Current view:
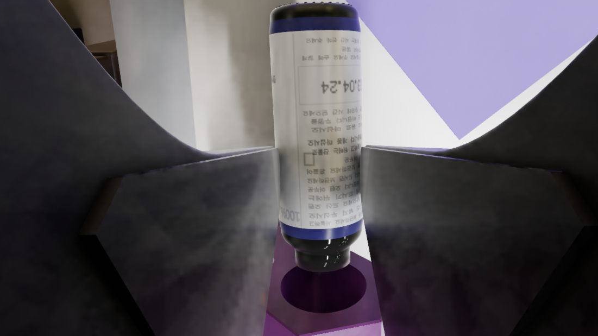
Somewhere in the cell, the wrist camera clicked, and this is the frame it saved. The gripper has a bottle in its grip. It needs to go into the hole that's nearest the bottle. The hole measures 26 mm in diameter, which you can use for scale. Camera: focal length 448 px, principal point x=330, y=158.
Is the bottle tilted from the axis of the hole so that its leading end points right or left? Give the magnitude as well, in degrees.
Right, 1°
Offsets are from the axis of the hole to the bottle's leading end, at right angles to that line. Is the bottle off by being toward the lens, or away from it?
Toward the lens, 2 mm.
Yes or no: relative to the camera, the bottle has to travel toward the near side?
No
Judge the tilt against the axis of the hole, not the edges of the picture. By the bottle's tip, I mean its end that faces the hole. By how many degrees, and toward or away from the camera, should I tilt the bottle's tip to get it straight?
10 degrees, away from the camera.
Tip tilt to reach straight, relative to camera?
10° away from the camera.
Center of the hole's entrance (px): x=323, y=283
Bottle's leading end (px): x=322, y=260
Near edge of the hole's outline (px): x=324, y=313
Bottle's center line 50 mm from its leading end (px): x=316, y=86
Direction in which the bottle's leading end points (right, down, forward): [0.03, 0.98, 0.19]
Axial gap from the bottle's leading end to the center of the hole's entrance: 10 mm
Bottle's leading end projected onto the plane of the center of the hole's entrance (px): x=323, y=287
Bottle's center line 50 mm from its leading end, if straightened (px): x=319, y=90
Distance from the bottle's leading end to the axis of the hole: 2 mm
